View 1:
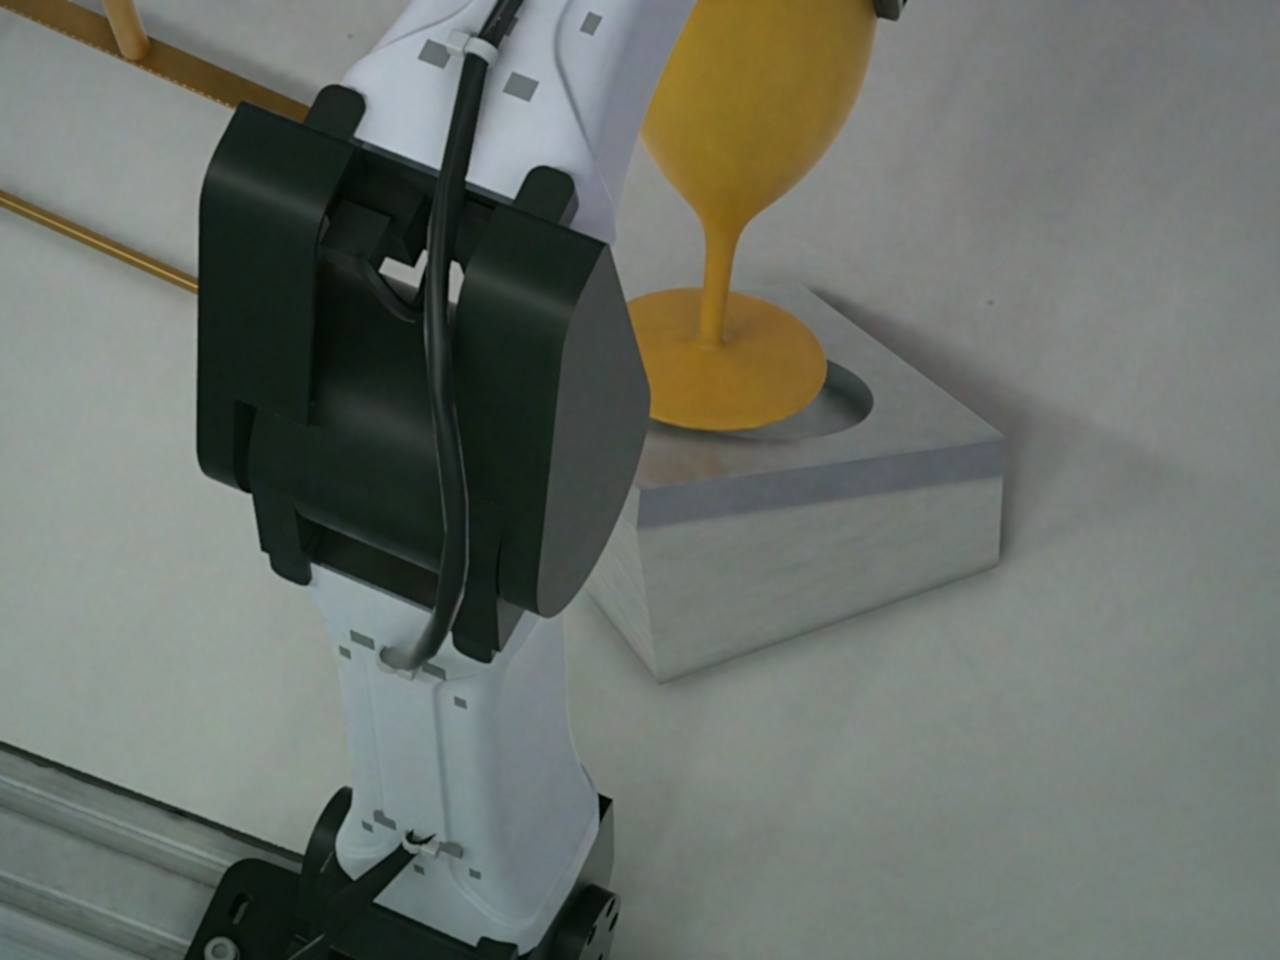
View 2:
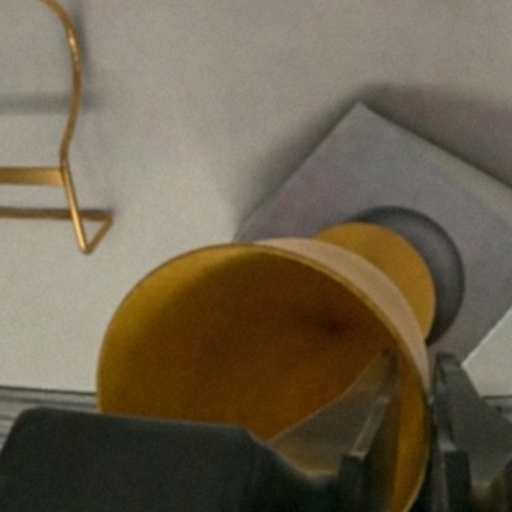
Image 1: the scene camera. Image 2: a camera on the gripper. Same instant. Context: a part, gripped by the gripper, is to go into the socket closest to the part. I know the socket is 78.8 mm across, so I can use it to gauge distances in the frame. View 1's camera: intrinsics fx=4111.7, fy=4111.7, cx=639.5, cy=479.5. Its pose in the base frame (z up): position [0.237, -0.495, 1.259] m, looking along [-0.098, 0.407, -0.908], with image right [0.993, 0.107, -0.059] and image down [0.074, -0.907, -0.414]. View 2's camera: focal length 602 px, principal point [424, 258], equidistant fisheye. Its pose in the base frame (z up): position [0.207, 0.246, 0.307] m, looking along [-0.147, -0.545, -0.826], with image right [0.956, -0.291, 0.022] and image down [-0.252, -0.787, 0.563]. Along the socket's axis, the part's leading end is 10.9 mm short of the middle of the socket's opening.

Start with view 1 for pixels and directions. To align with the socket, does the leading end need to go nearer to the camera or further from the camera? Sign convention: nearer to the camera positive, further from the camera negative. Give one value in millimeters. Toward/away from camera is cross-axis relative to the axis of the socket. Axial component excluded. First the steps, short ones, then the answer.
Leading end at [708, 360], socket at [752, 388]
Gap along the axis ≈ 10.9 mm
Pushed straight in, it lands at [705, 391]
Its miss has a component of 7.4 px nearer to the camera
Scale that way ≈ 1.22 px/mm
Offset = 7.4 / 1.22 = 6.1 mm
Final answer: -6.1
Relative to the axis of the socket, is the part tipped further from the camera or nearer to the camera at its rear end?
Nearer
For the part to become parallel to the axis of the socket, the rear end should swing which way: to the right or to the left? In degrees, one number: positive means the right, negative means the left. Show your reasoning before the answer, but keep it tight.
Leading end at [708, 360]
50 mm back along its center line: [721, 231]
If it were straight, that would be at [723, 215]
The difference has a component of 0.2 px to the left
At about 3.17 px/mm, that's 0.2 / 3.17 = 0.1 mm
Its rear end leans asin(0.1 / 50) = 0° that way
Final answer: 0
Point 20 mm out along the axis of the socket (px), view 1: [759, 332]
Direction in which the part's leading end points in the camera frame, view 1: [-0.07, 0.79, 0.61]
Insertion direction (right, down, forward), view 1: [-0.09, 0.91, 0.42]
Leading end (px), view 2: [357, 300]
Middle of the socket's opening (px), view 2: [387, 281]
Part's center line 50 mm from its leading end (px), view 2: [338, 321]
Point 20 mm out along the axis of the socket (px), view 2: [379, 278]
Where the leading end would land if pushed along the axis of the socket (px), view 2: [362, 301]
